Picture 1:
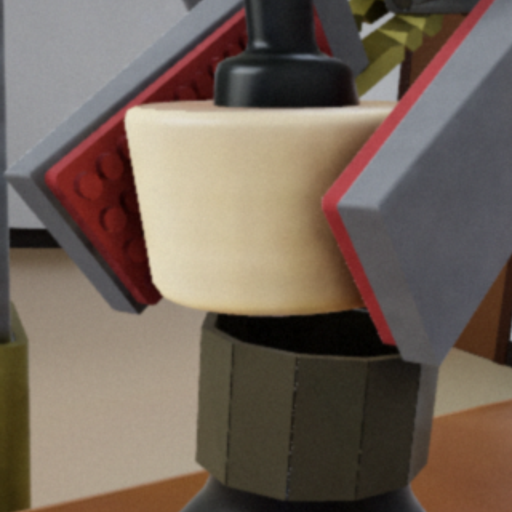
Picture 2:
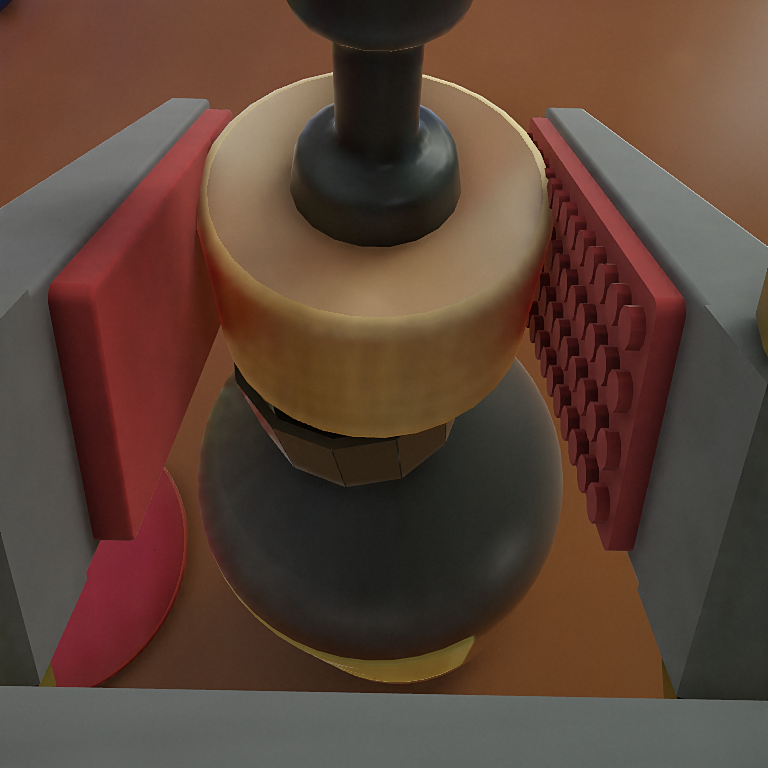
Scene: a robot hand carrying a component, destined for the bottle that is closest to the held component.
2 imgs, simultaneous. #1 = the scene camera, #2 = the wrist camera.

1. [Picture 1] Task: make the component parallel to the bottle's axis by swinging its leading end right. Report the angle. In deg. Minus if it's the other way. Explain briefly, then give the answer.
Leading end at x=305, y=276
30 mm back along its center line: x=282, y=36
If it were straight, that would be at x=323, y=42
The difference has a component of 40.7 px left
At about 8.5 px/mm, that's 40.7 / 8.5 = 4.8 mm
Its top leans asin(4.8 / 30) = 9° that way, so its leading end points right
So: -9
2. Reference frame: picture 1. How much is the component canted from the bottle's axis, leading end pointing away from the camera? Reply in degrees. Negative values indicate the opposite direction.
+6
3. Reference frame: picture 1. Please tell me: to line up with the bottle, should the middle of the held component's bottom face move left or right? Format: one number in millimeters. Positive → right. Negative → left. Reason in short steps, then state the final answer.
Leading end at x=305, y=276, bottle at x=326, y=327
Gap along the axis ≈ 6.5 mm
Pushed straight on, it lands at x=302, y=322
Its miss has a component of 25.0 px left
Scale that way ≈ 7.52 px/mm
Offset = 25.0 / 7.52 = 3.3 mm
So: +3.3
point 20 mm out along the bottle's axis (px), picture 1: x=339, y=179
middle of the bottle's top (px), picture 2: x=347, y=335
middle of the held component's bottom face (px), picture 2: x=373, y=310
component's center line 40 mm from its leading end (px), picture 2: x=378, y=27
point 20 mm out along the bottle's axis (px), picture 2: x=330, y=258
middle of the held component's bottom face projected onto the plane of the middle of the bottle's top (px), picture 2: x=376, y=332
